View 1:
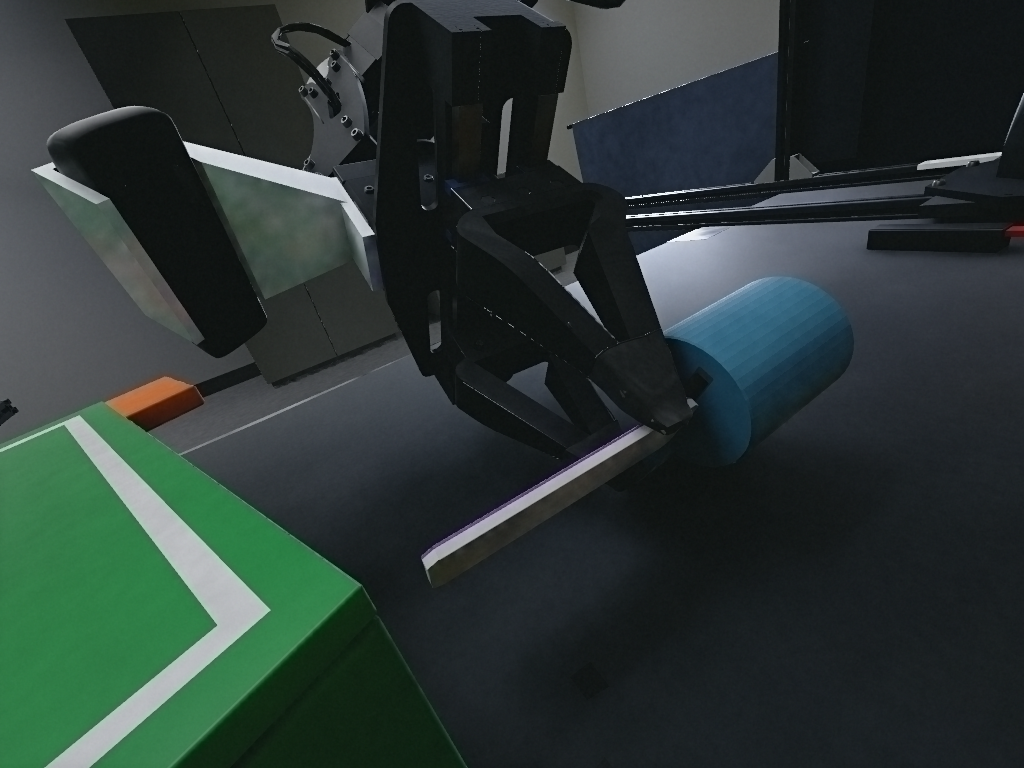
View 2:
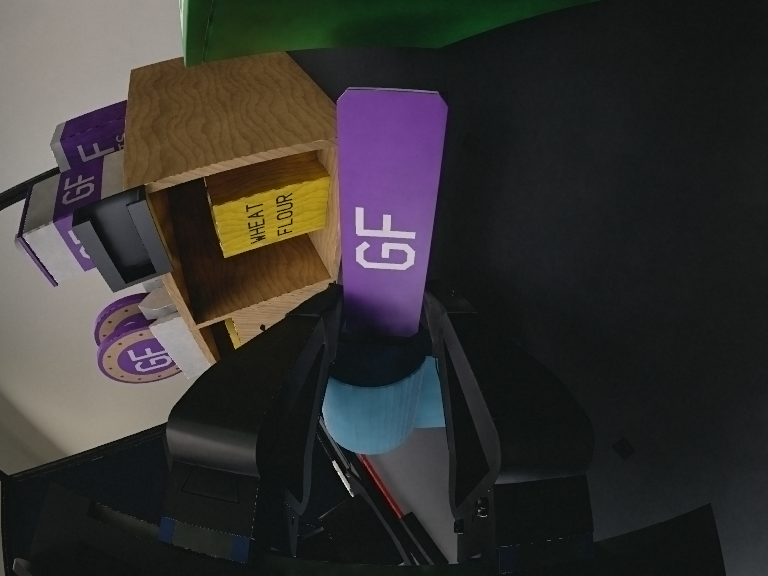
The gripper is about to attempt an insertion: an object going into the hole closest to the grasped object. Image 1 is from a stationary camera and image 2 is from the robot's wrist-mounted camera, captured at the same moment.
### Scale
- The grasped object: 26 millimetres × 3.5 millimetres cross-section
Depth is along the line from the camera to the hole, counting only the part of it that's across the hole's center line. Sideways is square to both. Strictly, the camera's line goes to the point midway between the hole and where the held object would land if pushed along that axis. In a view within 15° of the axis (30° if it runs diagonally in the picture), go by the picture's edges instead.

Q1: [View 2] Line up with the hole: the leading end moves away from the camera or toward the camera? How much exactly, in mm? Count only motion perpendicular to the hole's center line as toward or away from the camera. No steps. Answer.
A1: Toward, 2.5 mm
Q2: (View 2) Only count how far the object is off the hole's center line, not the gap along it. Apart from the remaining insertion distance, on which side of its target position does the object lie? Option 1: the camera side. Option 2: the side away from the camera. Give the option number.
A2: 2
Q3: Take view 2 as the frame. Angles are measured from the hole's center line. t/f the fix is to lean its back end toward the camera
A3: false
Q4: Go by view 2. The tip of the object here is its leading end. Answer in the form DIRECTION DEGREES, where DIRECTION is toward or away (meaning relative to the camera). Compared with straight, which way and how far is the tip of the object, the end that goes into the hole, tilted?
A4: away 3
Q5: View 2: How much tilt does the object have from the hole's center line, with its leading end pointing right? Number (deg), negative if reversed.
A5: -1
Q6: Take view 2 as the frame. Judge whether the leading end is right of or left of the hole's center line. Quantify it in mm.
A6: Right, 4.5 mm
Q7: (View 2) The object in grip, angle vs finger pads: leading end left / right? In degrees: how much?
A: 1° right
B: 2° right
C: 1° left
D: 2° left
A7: D
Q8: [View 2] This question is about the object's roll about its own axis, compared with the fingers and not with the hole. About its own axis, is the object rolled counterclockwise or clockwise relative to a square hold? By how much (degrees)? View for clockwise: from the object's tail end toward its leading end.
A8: Clockwise, 1°
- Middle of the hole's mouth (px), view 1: [681, 404]
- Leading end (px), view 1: [679, 419]
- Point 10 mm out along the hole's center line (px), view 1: [659, 419]
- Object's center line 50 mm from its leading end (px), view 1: [546, 501]
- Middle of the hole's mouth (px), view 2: [369, 339]
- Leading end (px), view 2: [381, 332]
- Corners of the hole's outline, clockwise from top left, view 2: [333, 332], [406, 336], [406, 345], [331, 341]
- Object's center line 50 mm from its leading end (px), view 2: [387, 212]
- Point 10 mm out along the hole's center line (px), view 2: [369, 319]
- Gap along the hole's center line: 1.2 mm
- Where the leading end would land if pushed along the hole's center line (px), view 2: [381, 334]
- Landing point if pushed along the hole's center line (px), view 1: [682, 418]
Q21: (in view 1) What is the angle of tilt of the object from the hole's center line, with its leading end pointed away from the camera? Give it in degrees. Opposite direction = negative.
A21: -1
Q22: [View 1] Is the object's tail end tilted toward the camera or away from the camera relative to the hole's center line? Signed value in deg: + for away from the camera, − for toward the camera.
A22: 1
